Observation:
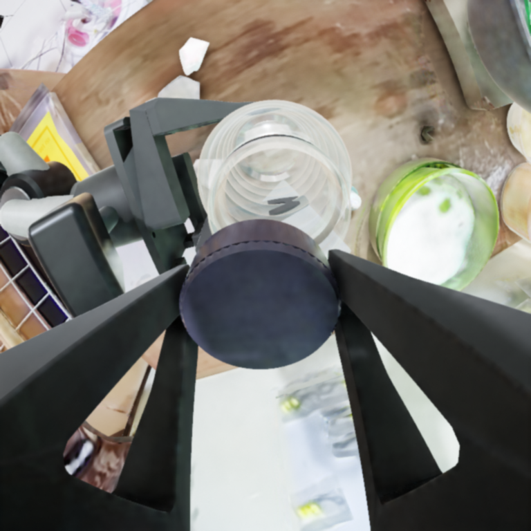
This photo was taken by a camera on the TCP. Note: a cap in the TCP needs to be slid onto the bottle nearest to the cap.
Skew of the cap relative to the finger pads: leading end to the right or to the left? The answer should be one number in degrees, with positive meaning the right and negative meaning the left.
0
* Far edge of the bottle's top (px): x=279, y=278
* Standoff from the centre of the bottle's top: 3 mm
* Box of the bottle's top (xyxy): [207, 142, 351, 277]
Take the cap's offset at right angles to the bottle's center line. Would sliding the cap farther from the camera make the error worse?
Yes
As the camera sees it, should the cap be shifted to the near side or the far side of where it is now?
the near side
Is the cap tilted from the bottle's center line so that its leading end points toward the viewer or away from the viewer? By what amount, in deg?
0°
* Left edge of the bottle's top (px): x=206, y=216
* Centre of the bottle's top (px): x=279, y=215
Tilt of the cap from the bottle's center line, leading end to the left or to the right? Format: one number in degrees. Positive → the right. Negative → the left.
-2
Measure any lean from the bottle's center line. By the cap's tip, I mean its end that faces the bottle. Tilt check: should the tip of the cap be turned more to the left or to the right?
right
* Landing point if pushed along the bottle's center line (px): x=260, y=280
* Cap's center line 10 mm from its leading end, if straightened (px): x=259, y=309
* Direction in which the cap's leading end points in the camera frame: [-0.02, -0.49, 0.87]
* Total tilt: 2°
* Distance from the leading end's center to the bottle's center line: 20 mm
